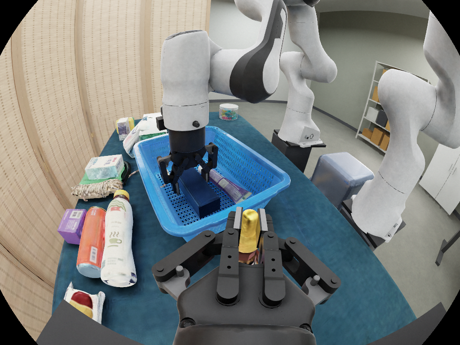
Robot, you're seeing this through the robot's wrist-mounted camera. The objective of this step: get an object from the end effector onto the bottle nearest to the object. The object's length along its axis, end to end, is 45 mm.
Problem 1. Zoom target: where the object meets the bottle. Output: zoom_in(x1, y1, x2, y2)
zoom_in(190, 180, 290, 280)
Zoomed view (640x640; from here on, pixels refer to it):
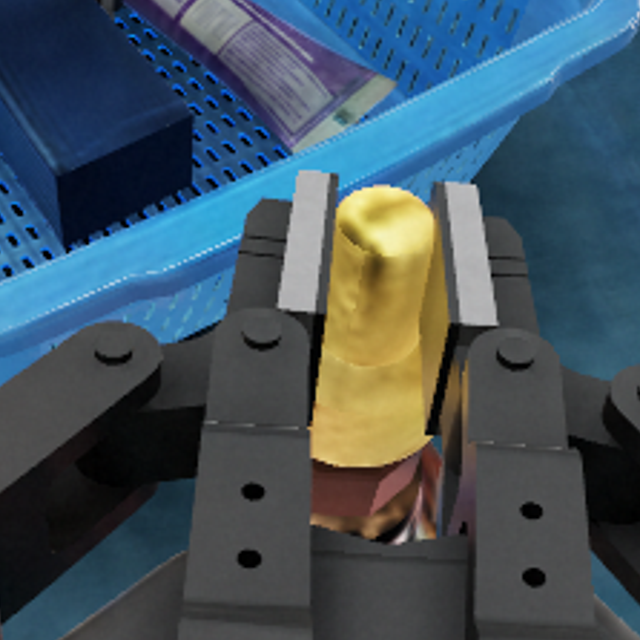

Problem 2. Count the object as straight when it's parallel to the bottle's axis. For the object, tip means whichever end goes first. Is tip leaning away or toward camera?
toward

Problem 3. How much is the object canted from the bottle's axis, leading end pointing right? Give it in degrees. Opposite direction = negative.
1

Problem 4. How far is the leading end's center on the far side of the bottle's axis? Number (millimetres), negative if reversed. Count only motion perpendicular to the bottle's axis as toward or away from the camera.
4.1

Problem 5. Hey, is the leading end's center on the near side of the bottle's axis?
no
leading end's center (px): (352, 389)
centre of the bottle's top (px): (347, 414)
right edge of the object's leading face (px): (447, 408)
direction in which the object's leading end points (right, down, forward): [-0.06, 0.84, 0.54]
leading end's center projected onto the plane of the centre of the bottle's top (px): (351, 396)
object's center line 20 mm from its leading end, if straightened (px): (367, 327)
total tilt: 4°
